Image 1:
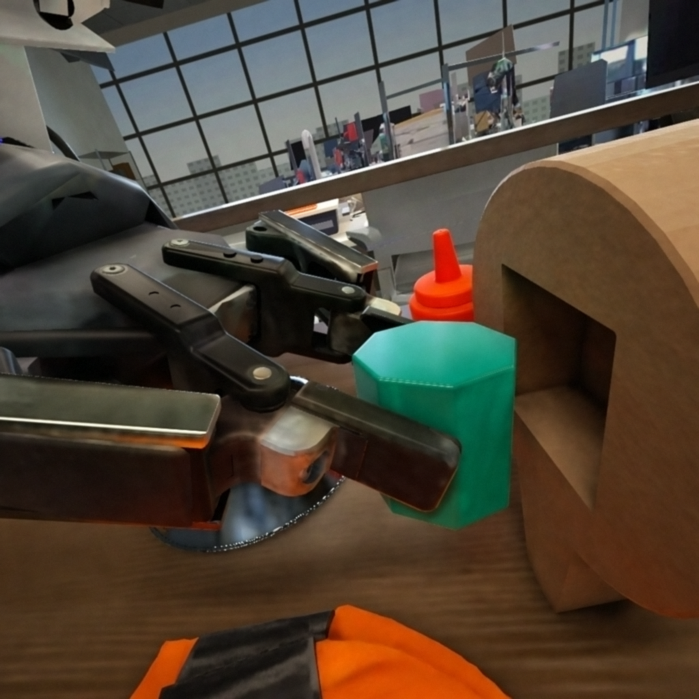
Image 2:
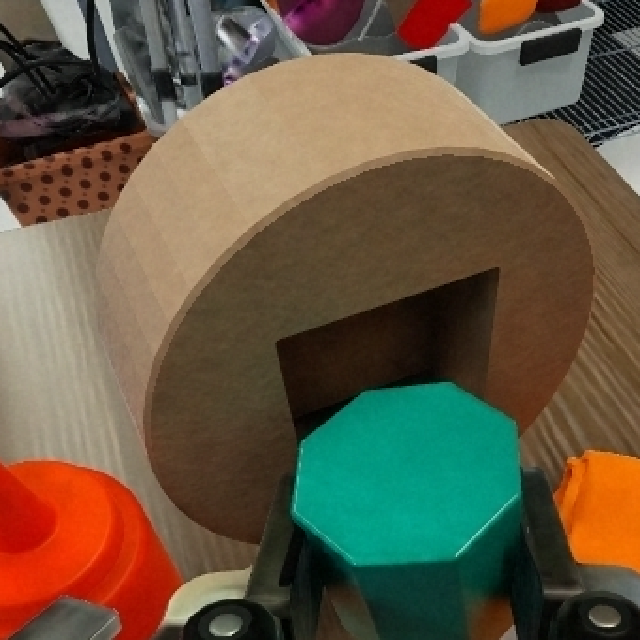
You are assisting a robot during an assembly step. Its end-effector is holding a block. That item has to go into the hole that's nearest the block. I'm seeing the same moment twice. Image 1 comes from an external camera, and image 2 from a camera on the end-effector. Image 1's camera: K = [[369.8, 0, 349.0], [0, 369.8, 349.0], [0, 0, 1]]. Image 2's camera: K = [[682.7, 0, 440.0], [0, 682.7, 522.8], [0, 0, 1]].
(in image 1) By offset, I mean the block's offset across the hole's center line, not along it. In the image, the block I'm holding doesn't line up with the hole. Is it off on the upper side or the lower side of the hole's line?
lower

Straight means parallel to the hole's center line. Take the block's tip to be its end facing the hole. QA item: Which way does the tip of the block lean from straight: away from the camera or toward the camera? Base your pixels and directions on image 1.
The tip leans 18° toward the camera.

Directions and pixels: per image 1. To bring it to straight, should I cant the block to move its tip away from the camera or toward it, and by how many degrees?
Tip away from the camera, 18°

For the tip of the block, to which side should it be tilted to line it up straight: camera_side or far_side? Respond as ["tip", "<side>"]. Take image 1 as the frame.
["tip", "far_side"]

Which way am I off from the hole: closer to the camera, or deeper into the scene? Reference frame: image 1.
Deeper into the scene.

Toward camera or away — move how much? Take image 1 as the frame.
6.7 mm toward the camera.

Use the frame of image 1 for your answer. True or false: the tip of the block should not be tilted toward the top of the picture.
False
